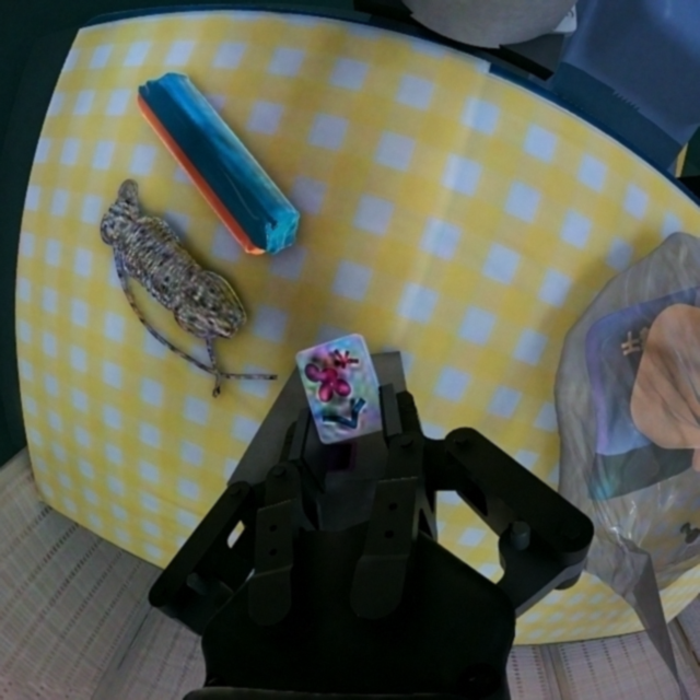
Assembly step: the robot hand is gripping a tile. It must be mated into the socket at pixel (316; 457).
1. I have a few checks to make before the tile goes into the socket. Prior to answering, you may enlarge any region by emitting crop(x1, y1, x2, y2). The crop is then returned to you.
crop(200, 310, 490, 600)
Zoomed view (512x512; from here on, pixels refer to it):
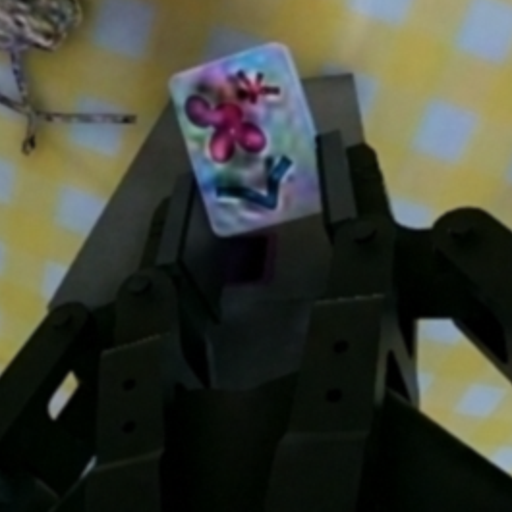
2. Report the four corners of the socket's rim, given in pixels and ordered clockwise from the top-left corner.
(157, 241), (268, 235), (262, 281), (139, 286)
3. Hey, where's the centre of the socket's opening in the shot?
(206, 260)
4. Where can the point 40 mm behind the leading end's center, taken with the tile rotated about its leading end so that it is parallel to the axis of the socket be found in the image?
(256, 69)
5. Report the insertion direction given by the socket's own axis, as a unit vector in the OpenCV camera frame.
[0.13, 0.95, 0.30]
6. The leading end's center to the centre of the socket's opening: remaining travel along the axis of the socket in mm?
9 mm
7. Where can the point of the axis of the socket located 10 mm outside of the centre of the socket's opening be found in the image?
(199, 228)
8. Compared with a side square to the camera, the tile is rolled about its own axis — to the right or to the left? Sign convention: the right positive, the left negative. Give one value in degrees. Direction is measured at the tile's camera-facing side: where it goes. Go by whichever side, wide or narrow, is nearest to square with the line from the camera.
-9
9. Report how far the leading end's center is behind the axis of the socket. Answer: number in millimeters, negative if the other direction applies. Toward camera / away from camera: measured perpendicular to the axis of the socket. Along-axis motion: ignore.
1
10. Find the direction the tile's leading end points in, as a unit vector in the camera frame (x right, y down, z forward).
[0.28, 0.96, -0.03]
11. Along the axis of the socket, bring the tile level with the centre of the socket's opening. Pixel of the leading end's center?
(282, 246)
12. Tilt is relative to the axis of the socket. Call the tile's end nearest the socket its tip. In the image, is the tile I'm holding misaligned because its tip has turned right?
Yes
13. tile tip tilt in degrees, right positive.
7
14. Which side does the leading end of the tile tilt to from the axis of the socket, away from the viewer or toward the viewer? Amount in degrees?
Toward, 20 deg
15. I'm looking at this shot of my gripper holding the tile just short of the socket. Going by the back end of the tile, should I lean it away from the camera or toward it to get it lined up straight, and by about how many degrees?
Toward the camera, 20°
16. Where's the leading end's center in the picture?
(278, 216)
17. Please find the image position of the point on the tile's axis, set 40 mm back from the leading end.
(234, 68)
